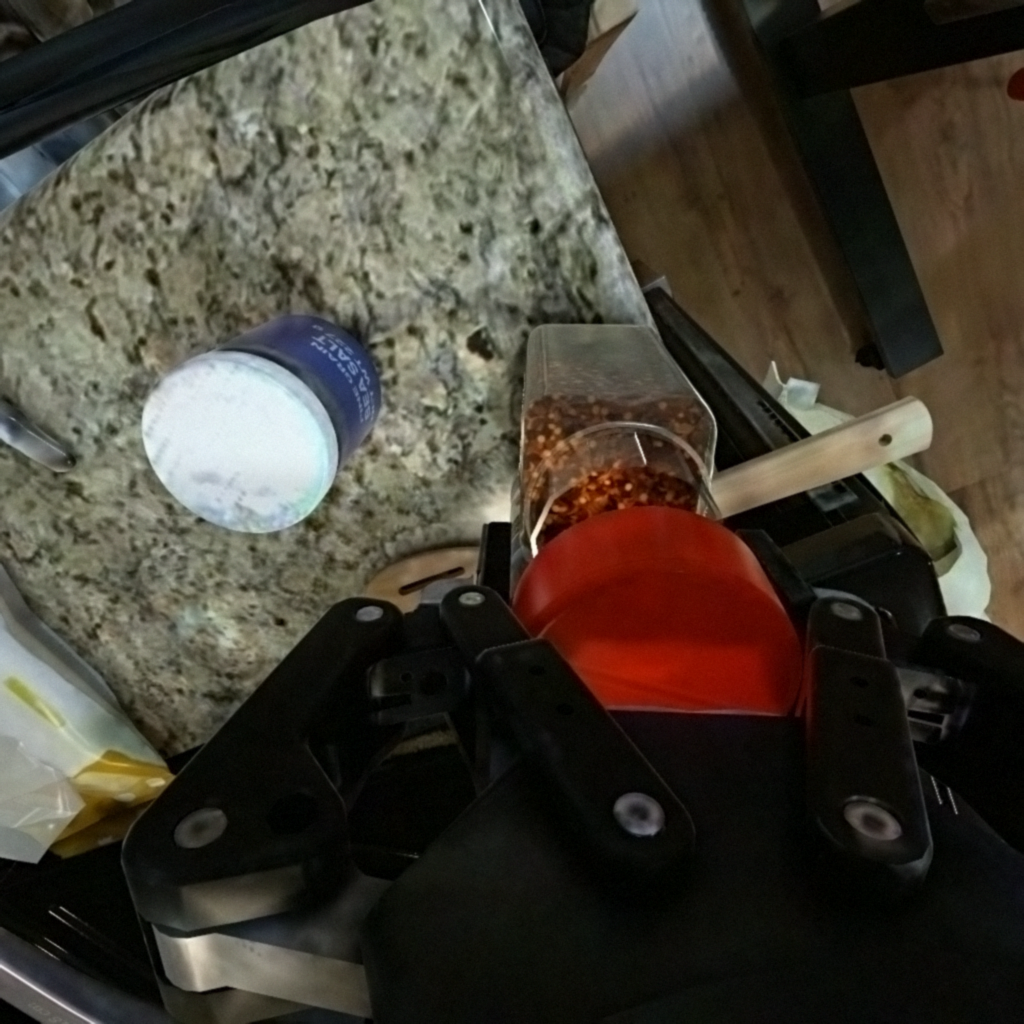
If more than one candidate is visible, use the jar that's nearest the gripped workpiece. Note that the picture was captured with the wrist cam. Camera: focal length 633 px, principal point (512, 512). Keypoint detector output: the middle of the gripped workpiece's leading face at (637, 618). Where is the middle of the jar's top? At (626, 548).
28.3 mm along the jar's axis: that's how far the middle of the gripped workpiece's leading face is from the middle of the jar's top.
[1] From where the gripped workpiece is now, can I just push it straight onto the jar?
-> Yes. It's lined up and straight, so guide it straight on.
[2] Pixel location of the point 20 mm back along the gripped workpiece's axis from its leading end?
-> (652, 682)
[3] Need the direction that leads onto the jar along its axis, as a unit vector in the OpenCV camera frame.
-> [0.04, -0.48, 0.88]
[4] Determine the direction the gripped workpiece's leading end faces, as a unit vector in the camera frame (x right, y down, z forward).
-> [0.03, -0.47, 0.88]
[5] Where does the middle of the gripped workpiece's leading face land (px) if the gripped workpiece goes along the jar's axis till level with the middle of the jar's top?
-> (622, 550)
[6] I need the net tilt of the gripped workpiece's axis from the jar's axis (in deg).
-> 0 degrees
